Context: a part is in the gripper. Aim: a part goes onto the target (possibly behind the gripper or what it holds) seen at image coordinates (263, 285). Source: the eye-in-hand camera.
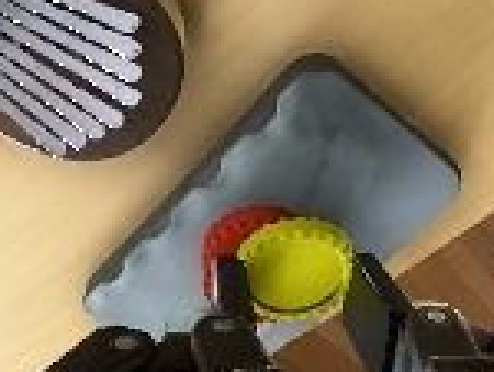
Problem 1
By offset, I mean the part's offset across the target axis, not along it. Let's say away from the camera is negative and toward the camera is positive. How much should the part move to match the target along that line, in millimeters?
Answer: -6.4 mm
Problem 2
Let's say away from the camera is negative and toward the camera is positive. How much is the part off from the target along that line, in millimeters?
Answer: +6.4 mm
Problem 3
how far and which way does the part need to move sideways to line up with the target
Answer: 8.8 mm left
